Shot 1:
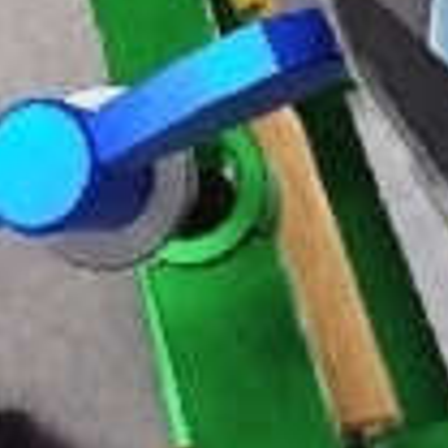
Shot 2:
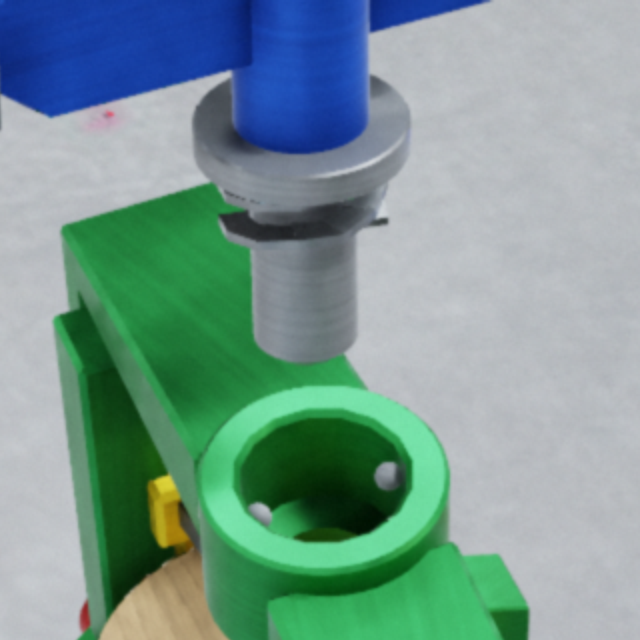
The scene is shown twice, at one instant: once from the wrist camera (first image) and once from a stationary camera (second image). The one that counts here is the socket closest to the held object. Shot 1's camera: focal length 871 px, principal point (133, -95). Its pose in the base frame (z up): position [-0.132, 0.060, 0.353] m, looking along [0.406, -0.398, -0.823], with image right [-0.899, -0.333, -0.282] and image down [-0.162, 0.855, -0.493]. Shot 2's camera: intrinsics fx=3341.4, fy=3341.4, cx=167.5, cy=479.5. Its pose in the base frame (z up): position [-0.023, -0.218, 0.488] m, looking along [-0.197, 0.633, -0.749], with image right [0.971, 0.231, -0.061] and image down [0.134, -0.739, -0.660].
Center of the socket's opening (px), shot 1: (185, 180)
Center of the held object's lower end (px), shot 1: (166, 183)
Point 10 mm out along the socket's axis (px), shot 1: (172, 166)
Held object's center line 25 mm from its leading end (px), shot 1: (115, 176)
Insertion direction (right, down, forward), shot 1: [0.28, 0.49, 0.82]
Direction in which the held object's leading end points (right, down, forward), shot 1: [0.31, 0.32, 0.89]
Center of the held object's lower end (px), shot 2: (306, 342)
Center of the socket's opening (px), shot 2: (323, 474)
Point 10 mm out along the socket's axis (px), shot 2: (321, 417)
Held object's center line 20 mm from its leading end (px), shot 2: (302, 196)
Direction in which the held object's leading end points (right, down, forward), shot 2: [0.04, 0.79, 0.62]
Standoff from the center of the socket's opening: 18 mm
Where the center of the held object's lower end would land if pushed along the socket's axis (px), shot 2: (310, 446)
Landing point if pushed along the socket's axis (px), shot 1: (190, 205)

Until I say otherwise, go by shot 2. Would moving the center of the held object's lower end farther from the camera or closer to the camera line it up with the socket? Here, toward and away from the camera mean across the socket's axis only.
Closer

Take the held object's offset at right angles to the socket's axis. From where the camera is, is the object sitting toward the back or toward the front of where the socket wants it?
back

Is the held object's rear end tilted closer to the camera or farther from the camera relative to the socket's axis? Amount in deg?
11° farther

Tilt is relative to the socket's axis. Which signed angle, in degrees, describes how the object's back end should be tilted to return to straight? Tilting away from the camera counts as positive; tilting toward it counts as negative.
-11°

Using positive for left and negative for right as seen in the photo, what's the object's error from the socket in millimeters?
+1 mm

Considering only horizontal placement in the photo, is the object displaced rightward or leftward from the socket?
It's displaced leftward.

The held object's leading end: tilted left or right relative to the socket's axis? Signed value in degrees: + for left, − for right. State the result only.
1
